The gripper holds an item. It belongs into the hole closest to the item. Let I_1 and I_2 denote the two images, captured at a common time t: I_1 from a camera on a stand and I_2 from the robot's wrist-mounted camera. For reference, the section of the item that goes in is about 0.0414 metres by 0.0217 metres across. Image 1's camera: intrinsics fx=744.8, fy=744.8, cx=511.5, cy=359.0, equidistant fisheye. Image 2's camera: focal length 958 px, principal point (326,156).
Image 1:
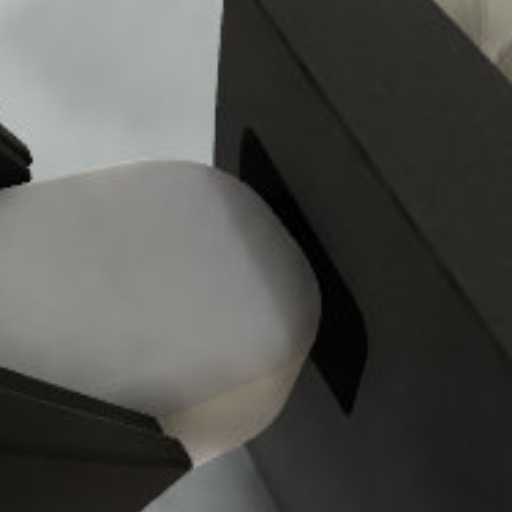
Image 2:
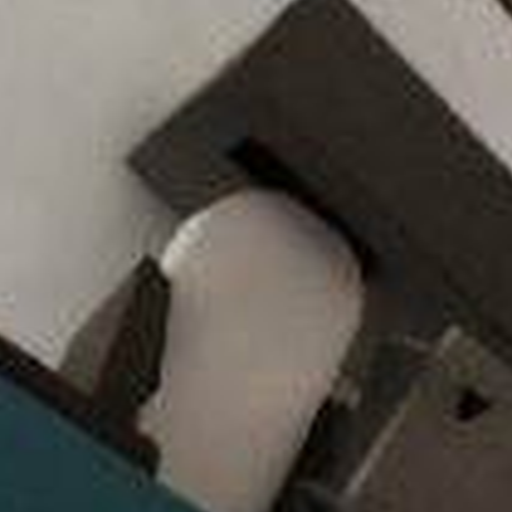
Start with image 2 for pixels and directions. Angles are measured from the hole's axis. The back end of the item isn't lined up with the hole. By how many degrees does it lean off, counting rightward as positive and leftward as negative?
+10.7°
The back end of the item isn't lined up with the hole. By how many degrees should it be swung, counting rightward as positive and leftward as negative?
-10.7°
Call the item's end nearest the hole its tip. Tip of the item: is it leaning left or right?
Left.
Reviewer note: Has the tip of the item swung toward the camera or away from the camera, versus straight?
The tip has swung 10.7° away from the camera.
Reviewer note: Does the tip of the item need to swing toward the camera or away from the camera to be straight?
The tip needs to swing 10.7° toward the camera.
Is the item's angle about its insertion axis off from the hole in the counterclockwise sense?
No.
